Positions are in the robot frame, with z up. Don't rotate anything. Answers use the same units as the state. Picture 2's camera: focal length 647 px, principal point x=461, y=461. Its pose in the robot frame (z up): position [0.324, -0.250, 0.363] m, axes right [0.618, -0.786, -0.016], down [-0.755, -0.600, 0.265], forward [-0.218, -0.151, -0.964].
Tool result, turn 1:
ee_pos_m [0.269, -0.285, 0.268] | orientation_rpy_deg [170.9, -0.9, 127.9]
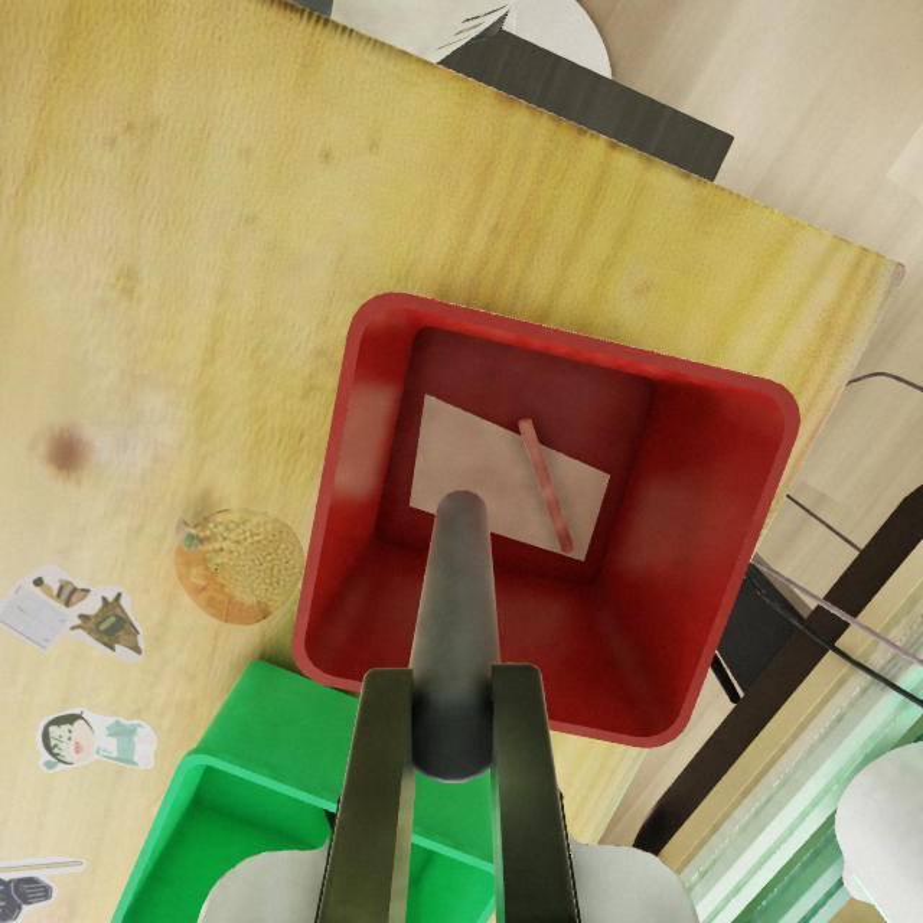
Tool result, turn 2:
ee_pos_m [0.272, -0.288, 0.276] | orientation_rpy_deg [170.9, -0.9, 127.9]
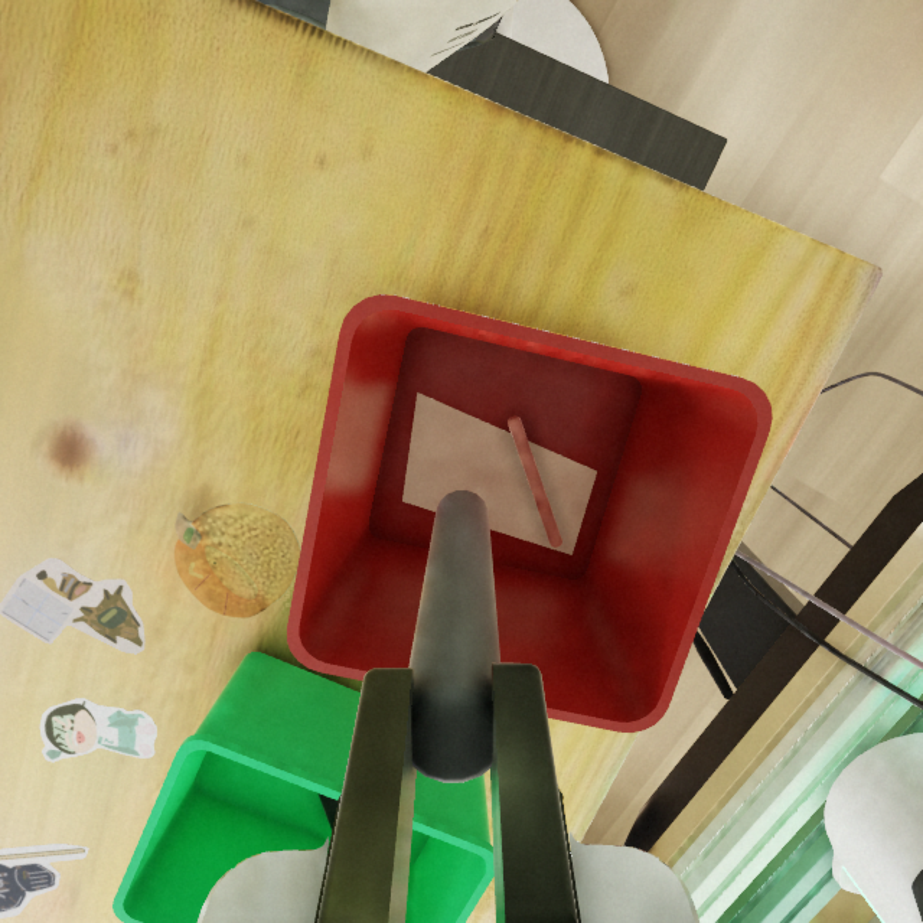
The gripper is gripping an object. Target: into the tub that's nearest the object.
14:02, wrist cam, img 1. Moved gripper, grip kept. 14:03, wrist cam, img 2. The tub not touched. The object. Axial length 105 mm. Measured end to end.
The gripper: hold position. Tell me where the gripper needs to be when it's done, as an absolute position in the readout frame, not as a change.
[0.272, -0.288, 0.276]
